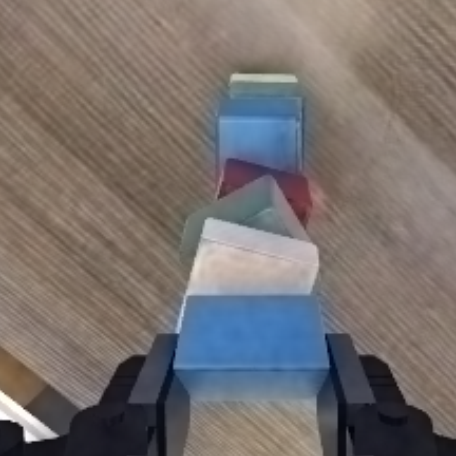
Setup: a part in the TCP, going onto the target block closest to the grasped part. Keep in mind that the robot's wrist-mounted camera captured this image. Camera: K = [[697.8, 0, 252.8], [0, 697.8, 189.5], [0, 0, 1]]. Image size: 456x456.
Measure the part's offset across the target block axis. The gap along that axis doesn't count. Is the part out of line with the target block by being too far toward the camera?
No

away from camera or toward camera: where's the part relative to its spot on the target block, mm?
away from camera, 2.1 mm

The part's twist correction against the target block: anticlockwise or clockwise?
The twist correction is clockwise.

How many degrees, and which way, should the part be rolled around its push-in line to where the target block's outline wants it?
15.5° clockwise.

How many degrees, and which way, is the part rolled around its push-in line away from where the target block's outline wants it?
15.5° counterclockwise.

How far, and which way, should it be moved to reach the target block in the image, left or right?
2.1 mm left

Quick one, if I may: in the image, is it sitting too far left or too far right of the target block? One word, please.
right

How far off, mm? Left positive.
-2.1 mm
